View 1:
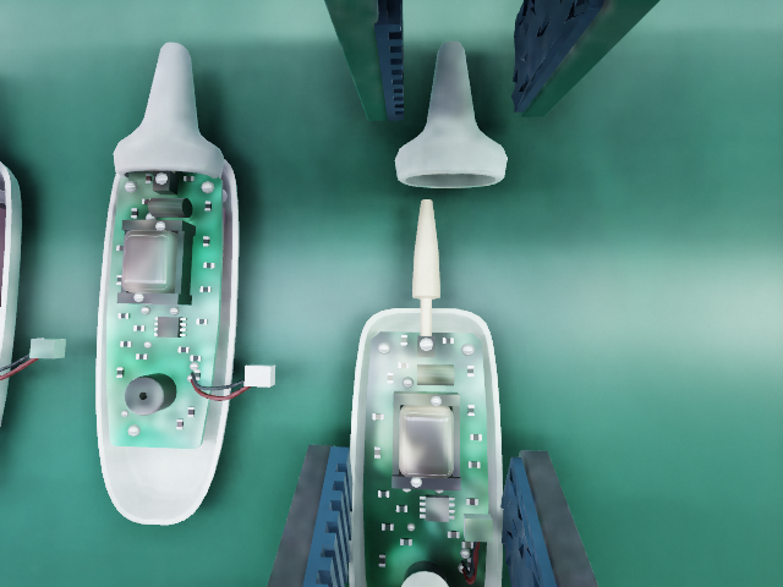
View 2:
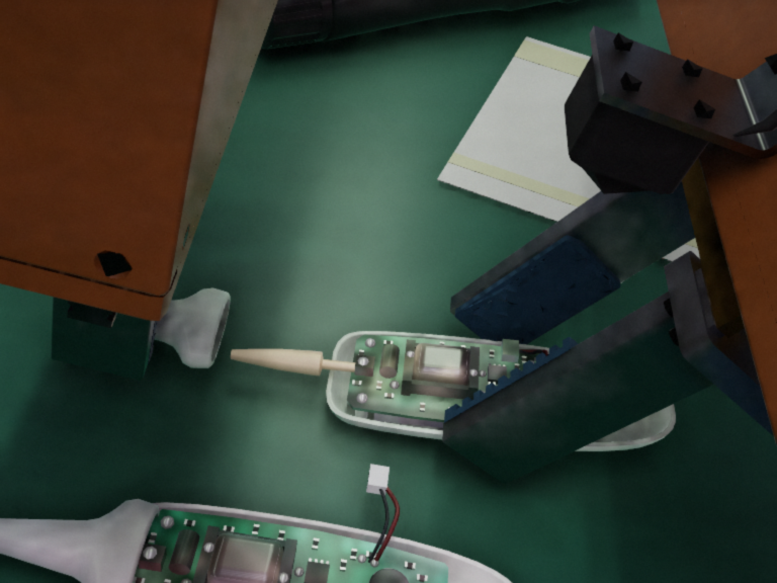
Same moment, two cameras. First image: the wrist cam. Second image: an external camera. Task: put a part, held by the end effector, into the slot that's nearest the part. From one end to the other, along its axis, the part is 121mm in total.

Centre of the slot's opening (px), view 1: [450, 180]
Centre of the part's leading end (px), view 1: [426, 201]
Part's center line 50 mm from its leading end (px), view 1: [425, 404]
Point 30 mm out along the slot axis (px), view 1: [449, 302]
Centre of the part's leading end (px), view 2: [231, 354]
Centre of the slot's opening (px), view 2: [220, 329]
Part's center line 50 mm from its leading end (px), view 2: [414, 373]
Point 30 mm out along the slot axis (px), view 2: [328, 347]
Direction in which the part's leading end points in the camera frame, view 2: [-0.99, -0.10, 0.03]
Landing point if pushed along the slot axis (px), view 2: [215, 351]
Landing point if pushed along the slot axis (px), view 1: [426, 184]

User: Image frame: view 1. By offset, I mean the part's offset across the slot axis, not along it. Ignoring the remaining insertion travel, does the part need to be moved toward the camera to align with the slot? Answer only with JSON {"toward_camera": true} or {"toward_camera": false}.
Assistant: {"toward_camera": true}

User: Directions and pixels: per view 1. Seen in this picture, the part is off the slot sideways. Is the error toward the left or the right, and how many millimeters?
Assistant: Toward the left, 5.8 mm

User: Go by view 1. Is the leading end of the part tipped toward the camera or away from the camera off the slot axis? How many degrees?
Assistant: Away, 5°

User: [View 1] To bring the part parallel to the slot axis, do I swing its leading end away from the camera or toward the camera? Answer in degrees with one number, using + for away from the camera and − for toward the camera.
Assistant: -5

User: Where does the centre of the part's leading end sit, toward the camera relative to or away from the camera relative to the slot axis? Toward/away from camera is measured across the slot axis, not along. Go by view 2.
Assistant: Toward

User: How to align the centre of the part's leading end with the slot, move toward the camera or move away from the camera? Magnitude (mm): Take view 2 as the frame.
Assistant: Away, 1.6 mm

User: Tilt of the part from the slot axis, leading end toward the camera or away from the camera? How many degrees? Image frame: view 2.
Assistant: Away, 3°

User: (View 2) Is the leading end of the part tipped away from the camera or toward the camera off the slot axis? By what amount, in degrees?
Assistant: Away, 3°
